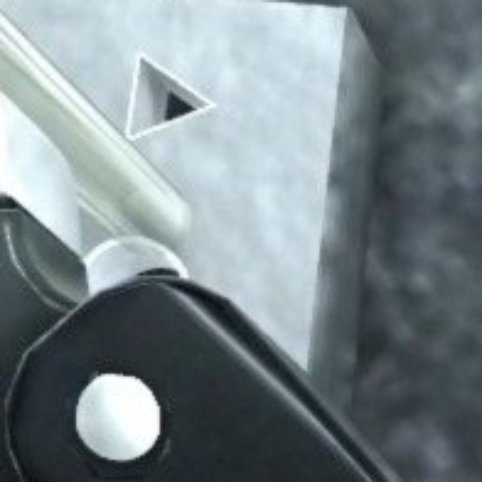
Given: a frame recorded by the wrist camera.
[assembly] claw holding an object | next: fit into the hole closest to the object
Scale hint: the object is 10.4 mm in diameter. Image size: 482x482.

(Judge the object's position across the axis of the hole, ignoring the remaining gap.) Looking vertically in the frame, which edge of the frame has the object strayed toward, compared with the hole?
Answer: The top edge
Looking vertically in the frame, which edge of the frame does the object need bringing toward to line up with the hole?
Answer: The bottom edge
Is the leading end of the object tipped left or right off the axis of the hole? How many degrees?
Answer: 0°
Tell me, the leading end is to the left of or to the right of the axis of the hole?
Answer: right
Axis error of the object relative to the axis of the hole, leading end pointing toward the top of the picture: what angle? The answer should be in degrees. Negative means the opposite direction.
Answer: 0
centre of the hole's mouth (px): (132, 293)
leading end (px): (150, 218)
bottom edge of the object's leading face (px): (156, 257)
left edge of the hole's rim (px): (81, 298)
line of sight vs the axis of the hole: 16°
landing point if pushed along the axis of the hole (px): (167, 233)
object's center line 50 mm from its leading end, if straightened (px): (45, 122)
